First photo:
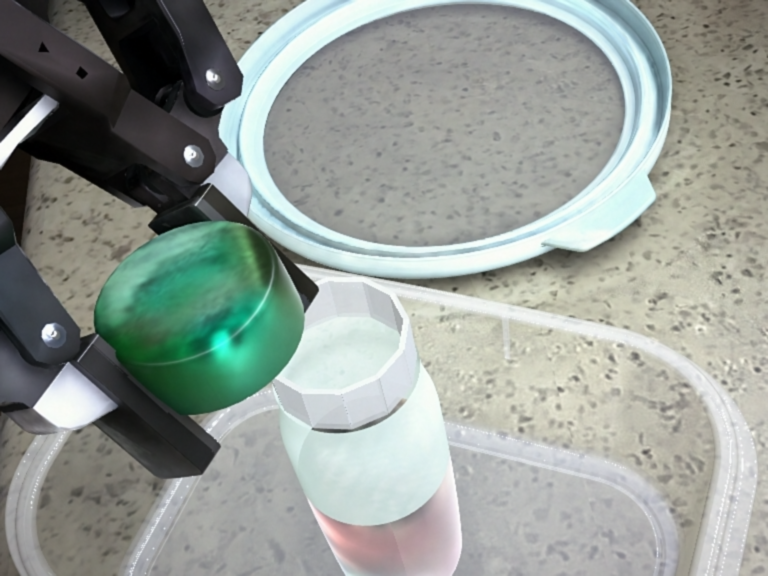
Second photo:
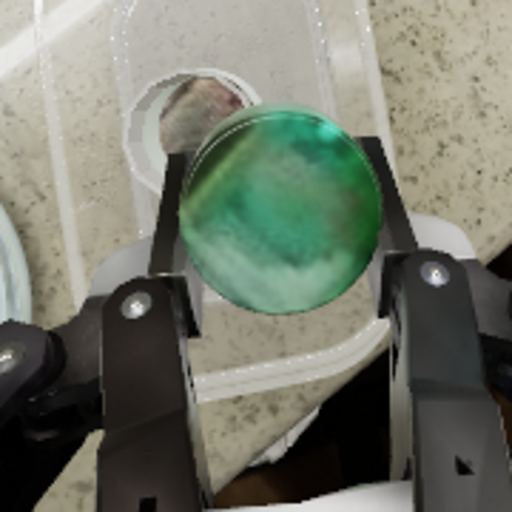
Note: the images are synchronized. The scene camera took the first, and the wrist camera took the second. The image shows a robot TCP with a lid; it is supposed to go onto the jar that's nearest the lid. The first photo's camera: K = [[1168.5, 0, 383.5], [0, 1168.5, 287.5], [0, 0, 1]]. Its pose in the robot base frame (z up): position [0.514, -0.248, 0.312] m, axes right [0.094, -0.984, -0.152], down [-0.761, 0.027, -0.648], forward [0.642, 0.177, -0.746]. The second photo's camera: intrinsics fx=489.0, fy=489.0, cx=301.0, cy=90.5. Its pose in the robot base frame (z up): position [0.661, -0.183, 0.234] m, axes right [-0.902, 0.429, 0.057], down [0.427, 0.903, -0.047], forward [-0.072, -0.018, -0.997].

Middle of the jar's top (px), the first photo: [334, 333]
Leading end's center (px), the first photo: [214, 339]
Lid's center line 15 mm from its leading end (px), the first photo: [188, 294]
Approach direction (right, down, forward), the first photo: [0.15, 0.65, 0.75]
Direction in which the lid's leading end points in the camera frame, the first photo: [0.27, 0.66, 0.70]
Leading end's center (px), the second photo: [279, 190]
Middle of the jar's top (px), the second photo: [190, 134]
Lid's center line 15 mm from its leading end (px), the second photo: [282, 212]
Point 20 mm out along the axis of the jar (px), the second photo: [175, 138]
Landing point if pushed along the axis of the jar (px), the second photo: [278, 179]
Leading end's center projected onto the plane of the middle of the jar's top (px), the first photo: [236, 390]
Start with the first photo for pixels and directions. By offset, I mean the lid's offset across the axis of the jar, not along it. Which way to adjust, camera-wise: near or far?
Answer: Far.
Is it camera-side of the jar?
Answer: Yes.
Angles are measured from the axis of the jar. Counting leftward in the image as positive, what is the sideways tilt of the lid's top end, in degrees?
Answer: 6°
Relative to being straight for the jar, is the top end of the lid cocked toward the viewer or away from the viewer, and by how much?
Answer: Away from the viewer, 5°
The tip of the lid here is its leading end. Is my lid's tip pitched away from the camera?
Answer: No.
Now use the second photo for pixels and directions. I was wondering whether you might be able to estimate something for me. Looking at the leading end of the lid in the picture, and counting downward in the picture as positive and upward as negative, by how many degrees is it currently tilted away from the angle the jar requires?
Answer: -7°
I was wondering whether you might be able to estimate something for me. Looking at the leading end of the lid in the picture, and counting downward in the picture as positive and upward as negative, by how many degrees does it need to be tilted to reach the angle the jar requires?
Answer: +7°
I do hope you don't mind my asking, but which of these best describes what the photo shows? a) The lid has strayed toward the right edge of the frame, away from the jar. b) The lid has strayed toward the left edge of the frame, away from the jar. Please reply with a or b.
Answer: a
